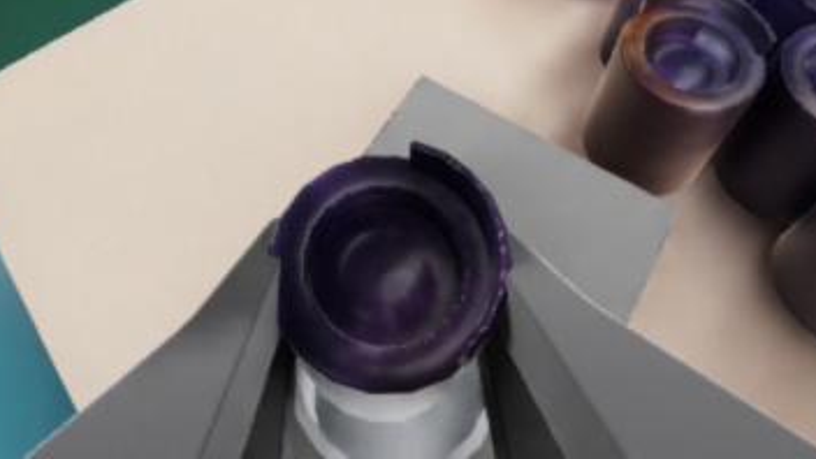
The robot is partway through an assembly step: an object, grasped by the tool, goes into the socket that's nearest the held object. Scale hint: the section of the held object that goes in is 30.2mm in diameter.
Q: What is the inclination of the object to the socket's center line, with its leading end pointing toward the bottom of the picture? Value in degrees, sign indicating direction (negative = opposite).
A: -5
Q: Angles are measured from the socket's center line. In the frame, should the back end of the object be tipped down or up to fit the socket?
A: up
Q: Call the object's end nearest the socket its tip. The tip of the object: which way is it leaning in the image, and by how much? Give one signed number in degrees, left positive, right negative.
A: 2°
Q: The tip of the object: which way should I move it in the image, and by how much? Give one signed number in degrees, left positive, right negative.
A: -2°
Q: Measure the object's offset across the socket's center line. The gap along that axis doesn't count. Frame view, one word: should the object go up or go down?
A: down
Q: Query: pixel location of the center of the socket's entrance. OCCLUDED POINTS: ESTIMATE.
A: (394, 361)
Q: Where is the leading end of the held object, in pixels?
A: (382, 326)
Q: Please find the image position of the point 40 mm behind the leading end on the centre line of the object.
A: (384, 269)
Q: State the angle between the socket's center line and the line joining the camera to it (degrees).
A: 12°
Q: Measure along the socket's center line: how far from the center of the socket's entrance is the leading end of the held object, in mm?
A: Hard to tell from nearly end-on: probably 0 to 13 mm. A look from the side would help.
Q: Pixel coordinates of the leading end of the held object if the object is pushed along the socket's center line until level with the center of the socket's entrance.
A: (383, 340)
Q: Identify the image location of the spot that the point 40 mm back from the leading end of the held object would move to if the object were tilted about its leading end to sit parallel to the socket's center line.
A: (375, 245)
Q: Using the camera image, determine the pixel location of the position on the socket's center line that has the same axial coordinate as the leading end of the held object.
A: (393, 347)
